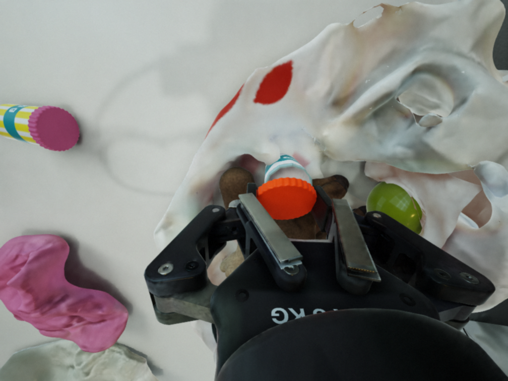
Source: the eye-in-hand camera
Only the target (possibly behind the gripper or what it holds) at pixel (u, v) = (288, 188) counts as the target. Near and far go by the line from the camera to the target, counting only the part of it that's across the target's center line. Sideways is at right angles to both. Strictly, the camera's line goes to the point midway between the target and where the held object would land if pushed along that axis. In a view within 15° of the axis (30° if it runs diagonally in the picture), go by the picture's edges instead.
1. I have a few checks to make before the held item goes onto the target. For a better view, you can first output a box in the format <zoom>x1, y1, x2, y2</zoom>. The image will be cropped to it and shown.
<zoom>200, 130, 320, 250</zoom>
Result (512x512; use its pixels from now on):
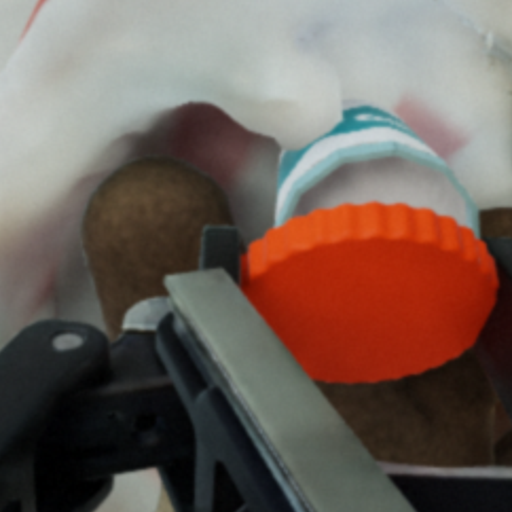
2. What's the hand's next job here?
Tilt the held item's back end 10 degrees to the right and 24 degrees toward the viewer, pivoting on its leading end. Move the held item 6.2 mm to the right and 3.8 mm away from the viewer. Then guide it straight on.
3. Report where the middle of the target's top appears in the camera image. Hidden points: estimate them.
[378, 247]
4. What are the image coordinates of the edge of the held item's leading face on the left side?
[235, 308]
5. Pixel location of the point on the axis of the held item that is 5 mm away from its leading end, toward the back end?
[361, 307]
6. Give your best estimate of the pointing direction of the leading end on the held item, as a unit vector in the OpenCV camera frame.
[0.01, -0.79, 0.61]
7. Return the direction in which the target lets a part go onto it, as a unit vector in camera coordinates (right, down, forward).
[0.00, -0.45, 0.89]
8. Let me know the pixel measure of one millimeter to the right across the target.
4.6
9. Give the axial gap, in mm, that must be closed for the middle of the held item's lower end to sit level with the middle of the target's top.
20.4 mm
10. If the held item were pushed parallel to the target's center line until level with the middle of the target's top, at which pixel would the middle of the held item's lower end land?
[346, 241]
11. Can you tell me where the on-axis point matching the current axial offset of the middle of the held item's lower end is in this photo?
[394, 292]
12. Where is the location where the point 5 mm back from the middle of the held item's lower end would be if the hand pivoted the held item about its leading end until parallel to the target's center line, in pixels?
[363, 298]
